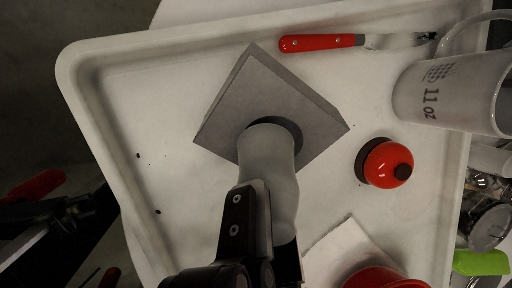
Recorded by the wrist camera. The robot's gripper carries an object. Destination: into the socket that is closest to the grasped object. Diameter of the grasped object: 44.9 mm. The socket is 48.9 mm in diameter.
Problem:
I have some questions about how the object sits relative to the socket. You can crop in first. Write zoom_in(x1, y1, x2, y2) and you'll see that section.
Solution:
zoom_in(200, 50, 340, 190)
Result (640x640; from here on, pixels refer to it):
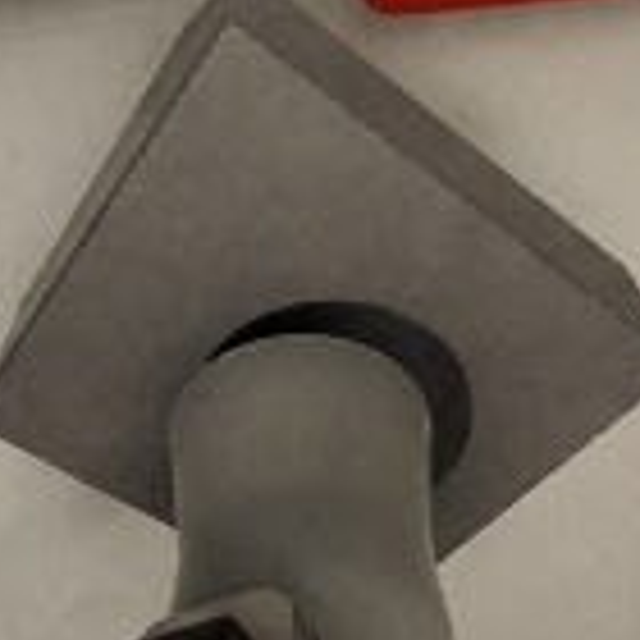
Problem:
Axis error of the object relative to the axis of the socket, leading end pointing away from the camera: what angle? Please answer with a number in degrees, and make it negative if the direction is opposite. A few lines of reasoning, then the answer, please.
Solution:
If it were straight, the object would be seen about 38° from end-on
It's seen about 42° from end-on
Its tail end leans 42 - 38 = 4° farther from the camera, so its leading end points closer to the camera
So: -4
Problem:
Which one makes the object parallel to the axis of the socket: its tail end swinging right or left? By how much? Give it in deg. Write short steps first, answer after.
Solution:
Leading end at (300,440)
30 mm back along its center line: (305,578)
If it were straight, that would be at (300,569)
The difference has a component of 4.2 px right
At about 6.85 px/mm, that's 4.2 / 6.85 = 0.6 mm
Its tail end leans asin(0.6 / 30) = 1° that way, so its leading end points left
So: left, 1°
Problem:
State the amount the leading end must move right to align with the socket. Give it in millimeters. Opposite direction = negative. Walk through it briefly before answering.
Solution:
Leading end at (300,440), socket at (329,425)
Gap along the axis ≈ 2.3 mm
Pushed straight in, it lands at (300,432)
Its miss has a component of 29.6 px left
Scale that way ≈ 5.76 px/mm
Offset = 29.6 / 5.76 = 5.1 mm
So: +5.1
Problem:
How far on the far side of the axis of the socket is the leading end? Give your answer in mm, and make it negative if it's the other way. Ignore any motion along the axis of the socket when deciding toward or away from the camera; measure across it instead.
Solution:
+1.5
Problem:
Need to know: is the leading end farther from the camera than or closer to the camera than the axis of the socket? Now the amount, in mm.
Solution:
farther, 1.5 mm
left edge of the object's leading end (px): (170,445)
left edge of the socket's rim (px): (189,428)
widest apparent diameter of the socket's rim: 284 px
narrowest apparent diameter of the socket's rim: 225 px
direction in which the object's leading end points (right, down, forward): [0.01, -0.66, 0.75]
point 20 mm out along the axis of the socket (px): (333,503)
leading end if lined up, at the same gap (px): (329,433)
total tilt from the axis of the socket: 4°
